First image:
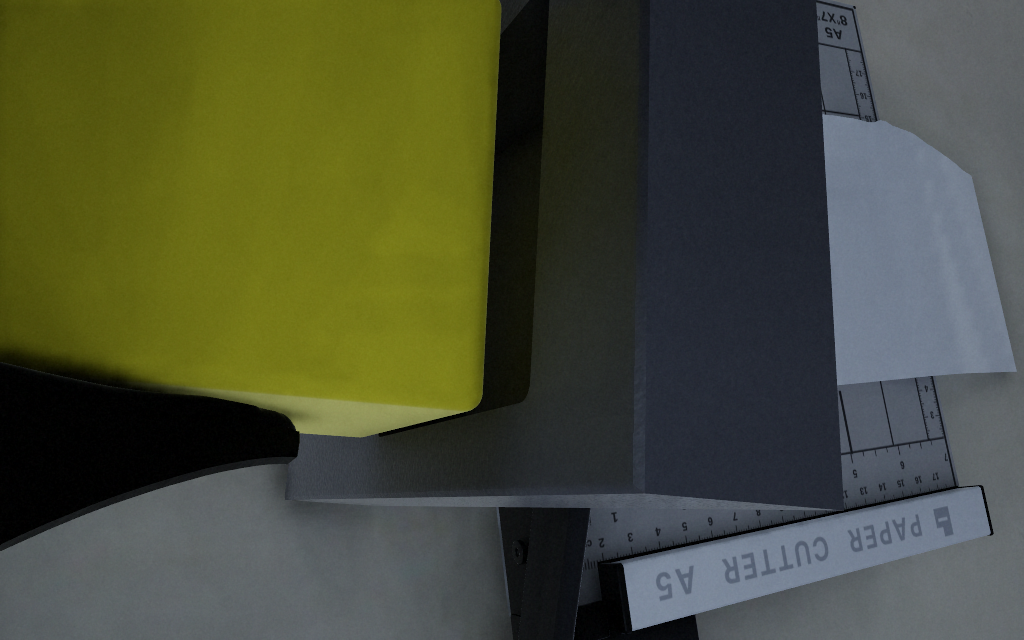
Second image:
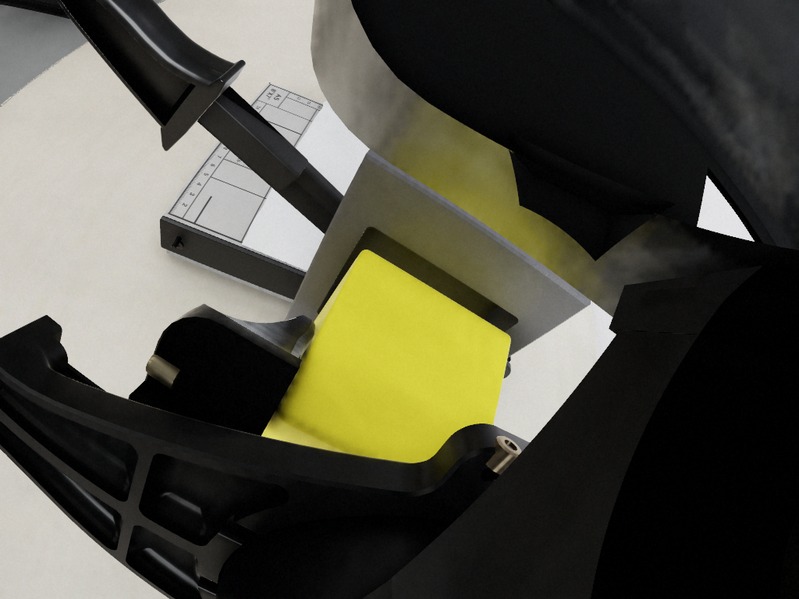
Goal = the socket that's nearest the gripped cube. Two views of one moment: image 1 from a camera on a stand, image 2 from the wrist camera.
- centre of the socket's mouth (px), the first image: (450, 240)
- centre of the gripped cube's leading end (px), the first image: (427, 249)
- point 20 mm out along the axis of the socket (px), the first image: (333, 213)
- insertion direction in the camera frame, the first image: [0.89, 0.17, 0.43]
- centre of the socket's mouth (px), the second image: (407, 316)
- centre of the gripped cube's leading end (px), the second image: (403, 327)
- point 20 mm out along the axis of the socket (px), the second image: (390, 358)
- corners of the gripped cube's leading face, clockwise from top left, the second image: (365, 244), (513, 335), (429, 383), (315, 320)
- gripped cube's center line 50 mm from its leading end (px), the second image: (357, 445)
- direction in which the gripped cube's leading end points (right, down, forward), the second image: [0.31, -0.75, 0.58]
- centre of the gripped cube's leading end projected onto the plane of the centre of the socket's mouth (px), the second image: (405, 322)
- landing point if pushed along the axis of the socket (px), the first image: (442, 252)

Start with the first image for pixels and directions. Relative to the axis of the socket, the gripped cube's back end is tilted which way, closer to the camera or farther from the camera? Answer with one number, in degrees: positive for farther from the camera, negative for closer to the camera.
2.0

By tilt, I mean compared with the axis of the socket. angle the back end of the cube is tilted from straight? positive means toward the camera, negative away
-2.0°

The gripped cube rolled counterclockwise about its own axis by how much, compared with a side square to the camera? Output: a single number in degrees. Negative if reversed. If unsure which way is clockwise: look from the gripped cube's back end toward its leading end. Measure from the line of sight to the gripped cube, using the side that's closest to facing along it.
19.0

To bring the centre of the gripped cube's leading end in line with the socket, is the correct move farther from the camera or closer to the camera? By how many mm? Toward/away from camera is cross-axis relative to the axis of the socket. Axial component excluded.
closer, 2.7 mm

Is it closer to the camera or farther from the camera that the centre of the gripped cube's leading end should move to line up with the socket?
closer

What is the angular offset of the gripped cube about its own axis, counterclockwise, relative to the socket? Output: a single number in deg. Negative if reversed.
-1.2

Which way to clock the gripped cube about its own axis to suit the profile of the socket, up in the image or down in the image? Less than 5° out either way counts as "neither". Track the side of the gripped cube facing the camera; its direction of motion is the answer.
neither

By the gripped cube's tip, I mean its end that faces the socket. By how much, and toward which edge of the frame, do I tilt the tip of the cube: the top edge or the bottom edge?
2.4° toward the bottom edge

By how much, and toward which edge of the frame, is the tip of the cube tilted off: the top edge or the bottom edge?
2.4° toward the top edge

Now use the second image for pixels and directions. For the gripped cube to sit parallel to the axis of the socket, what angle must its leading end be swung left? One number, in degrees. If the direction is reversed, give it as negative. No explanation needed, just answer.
-0.8

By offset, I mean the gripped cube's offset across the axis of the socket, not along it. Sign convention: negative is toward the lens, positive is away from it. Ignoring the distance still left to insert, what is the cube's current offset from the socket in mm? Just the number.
3.5

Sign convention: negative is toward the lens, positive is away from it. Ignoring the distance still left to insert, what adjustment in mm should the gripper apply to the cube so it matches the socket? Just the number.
-3.5
